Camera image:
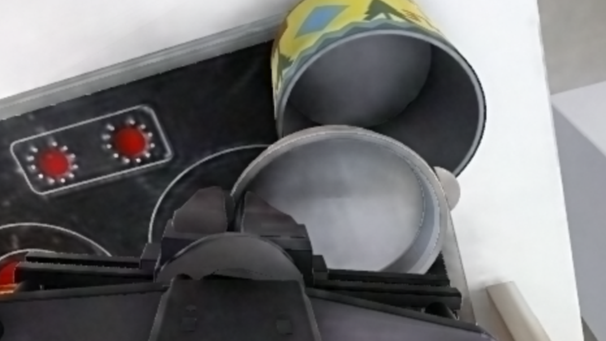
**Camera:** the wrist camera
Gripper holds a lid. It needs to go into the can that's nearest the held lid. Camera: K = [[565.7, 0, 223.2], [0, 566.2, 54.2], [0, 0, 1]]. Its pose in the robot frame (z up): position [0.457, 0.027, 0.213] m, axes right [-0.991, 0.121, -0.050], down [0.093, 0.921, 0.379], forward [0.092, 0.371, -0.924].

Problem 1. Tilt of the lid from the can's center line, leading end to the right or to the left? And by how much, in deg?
left, 1°
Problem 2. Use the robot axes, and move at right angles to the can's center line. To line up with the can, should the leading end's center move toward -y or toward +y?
-y
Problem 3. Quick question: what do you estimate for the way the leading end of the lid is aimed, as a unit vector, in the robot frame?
[0.01, 0.01, -1.00]
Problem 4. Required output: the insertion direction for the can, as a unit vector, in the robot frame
[0.00, 0.00, -1.00]
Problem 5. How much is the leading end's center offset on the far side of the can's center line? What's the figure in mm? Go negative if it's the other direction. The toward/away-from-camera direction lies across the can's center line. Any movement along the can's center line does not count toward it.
19
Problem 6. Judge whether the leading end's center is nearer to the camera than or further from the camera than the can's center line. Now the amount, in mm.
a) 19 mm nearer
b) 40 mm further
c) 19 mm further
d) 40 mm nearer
c
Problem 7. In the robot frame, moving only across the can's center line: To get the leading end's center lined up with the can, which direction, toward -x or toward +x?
-x
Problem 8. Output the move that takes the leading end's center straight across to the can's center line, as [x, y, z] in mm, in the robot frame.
[-16.9, -22.5, 0.0]
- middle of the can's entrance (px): (379, 125)
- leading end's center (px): (330, 207)
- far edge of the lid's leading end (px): (353, 277)
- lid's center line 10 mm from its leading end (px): (335, 228)
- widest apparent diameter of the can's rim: 198 px
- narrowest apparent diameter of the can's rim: 167 px
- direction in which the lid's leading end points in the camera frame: [0.04, -0.37, 0.93]
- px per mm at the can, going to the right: 3.4
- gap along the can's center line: 9 mm
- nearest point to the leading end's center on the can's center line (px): (385, 139)
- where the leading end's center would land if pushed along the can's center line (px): (327, 190)
